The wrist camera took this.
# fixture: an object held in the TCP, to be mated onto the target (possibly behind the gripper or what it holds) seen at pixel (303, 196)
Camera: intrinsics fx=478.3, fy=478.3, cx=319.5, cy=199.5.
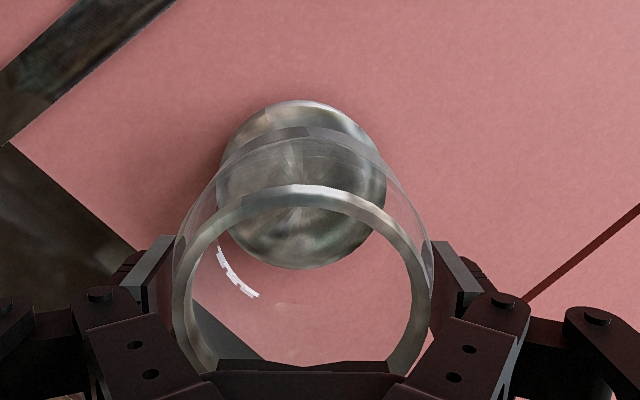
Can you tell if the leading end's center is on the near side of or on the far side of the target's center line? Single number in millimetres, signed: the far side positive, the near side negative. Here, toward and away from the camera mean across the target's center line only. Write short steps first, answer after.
Leading end at (306, 225), target at (303, 196)
Gap along the axis ≈ 13.1 mm
Pushed straight on, it lands at (303, 213)
Its miss has a component of 16.3 px to the far side
Scale that way ≈ 2.35 px/mm
Offset = 16.3 / 2.35 = 6.9 mm
So: +6.9

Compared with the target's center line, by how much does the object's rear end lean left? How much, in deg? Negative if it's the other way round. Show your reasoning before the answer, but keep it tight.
Leading end at (306, 225)
50 mm back along its center line: (302, 291)
If it were straight, that would be at (322, 291)
The difference has a component of 18.9 px left
At about 3.61 px/mm, that's 18.9 / 3.61 = 5.2 mm
Its rear end leans asin(5.2 / 50) = 6° that way, so its leading end points right
So: +6

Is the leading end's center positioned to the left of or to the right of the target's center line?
Left

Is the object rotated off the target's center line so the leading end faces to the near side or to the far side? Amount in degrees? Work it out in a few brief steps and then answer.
If it were straight, the object would be seen about 22° from end-on
It's seen about 21° from end-on
Its rear end leans 22 - 21 = 1° to the near side, so its leading end points to the far side
So: Far side, 1 degree

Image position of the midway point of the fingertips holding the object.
(304, 263)

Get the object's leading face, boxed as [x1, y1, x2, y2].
[211, 131, 400, 308]

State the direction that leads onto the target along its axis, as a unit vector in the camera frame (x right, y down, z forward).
[-0.12, -0.32, 0.94]

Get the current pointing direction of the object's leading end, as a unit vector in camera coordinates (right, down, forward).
[-0.01, -0.32, 0.95]
